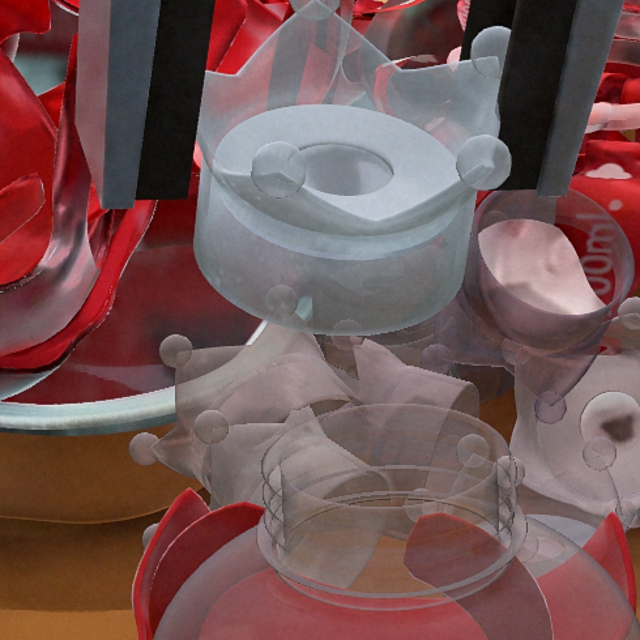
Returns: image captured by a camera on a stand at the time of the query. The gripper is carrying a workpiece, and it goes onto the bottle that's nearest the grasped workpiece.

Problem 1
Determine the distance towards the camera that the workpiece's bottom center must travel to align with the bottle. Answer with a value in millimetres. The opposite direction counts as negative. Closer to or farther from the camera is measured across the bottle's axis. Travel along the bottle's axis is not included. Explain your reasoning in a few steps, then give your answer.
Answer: Bottom at (329, 255), bottle at (386, 454)
Gap along the axis ≈ 35.5 mm
Pushed straight on, it lands at (339, 478)
Its miss has a component of 22.1 px closer to the camera
Scale that way ≈ 3.08 px/mm
Offset = 22.1 / 3.08 = 7.2 mm
Answer: -7.2

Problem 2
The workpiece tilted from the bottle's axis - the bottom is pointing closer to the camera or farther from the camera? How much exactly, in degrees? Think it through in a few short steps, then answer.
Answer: If it were straight, the workpiece would be seen about 67° from end-on
It's seen about 55° from end-on
Its back end leans 67 - 55 = 12° closer to the camera, so its bottom points farther from the camera
Answer: 12° farther

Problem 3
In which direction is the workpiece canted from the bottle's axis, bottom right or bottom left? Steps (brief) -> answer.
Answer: Bottom at (329, 255)
30 mm back along its center line: (352, 76)
If it were straight, that would be at (319, 55)
The difference has a component of 31.5 px right
At about 7.29 px/mm, that's 31.5 / 7.29 = 4.3 mm
Its back end leans asin(4.3 / 30) = 8° that way, so its bottom points left
Answer: left

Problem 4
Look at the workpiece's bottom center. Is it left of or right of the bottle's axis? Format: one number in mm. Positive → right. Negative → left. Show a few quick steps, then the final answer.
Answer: Bottom at (329, 255), bottle at (386, 454)
Gap along the axis ≈ 35.5 mm
Pushed straight on, it lands at (339, 478)
Its miss has a component of 47.6 px left
Scale that way ≈ 6.81 px/mm
Offset = 47.6 / 6.81 = 7.0 mm
Answer: -7.0

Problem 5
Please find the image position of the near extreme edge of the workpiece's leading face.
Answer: (327, 336)

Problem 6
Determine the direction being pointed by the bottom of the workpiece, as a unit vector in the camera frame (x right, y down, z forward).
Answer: [-0.11, 0.79, 0.60]

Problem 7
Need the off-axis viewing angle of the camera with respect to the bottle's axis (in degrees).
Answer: 63
